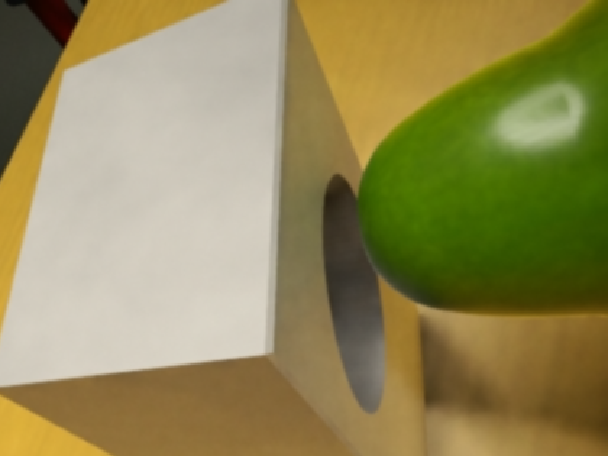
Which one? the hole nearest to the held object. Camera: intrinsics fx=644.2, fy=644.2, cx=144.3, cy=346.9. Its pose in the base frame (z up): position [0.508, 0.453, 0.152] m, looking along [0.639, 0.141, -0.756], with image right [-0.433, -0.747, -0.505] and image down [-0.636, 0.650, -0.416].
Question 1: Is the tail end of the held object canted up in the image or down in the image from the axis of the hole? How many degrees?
Up, 3 deg

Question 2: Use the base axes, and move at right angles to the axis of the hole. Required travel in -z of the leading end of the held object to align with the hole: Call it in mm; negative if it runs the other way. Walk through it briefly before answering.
Move down in the image ≈ 9.5 mm, along [-0.66, 0.51, -0.55]
Move away from the camera ≈ 5.6 mm, along [0.43, -0.34, -0.84]
z: 9.5 × -0.55 + 5.6 × -0.84 = -9.9 mm
=> 9.9

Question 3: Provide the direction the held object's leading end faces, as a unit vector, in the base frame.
[0.54, 0.84, 0.05]

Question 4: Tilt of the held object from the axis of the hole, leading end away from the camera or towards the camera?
Towards

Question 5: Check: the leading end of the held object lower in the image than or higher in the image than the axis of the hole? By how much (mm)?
Higher, 9.5 mm

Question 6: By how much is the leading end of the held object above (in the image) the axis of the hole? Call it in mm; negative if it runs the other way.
9.5

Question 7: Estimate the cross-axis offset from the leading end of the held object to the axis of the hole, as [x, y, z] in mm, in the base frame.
[-3.8, 3.0, -9.8]

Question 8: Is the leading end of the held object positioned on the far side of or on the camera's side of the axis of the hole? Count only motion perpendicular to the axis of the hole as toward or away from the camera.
Camera's side

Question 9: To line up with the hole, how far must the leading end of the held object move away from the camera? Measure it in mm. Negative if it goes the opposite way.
5.6
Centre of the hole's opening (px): (358, 294)
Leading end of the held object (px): (362, 232)
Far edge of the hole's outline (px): (379, 286)
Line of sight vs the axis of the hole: 78 deg
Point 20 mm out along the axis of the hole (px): (495, 272)
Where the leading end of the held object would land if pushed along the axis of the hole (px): (341, 236)
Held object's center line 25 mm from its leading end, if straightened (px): (554, 192)
